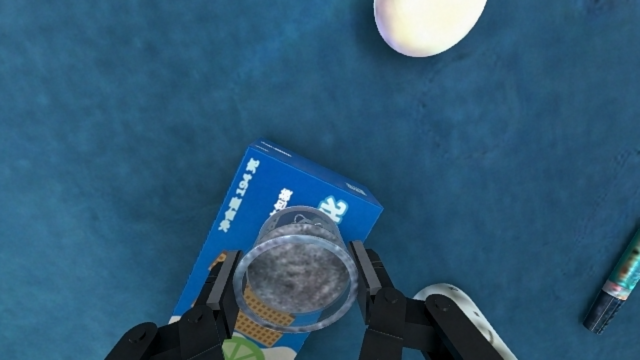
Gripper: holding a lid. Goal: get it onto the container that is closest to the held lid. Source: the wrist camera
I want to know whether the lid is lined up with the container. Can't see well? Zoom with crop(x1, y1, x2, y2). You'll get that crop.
crop(170, 160, 370, 360)
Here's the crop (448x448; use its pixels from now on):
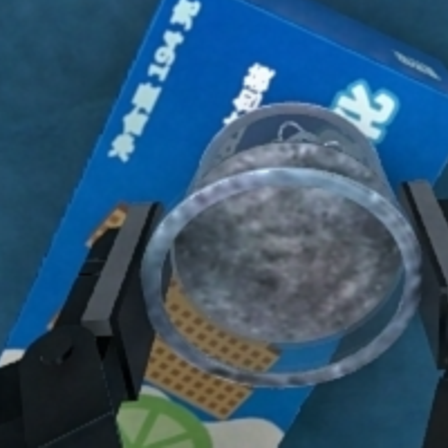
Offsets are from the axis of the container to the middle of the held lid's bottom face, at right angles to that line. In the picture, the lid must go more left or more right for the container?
More right
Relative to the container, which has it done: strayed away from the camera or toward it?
toward
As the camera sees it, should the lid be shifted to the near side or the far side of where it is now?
the far side
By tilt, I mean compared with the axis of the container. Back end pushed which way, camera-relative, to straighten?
Toward the camera.
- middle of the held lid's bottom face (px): [285, 268]
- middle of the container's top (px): [290, 247]
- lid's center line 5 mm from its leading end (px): [284, 284]
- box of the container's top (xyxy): [171, 139, 406, 345]
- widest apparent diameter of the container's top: 237 px
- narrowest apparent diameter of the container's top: 205 px
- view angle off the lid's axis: 43 deg
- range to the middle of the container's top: 15.4 cm
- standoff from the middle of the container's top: 13 mm
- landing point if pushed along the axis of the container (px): [285, 233]
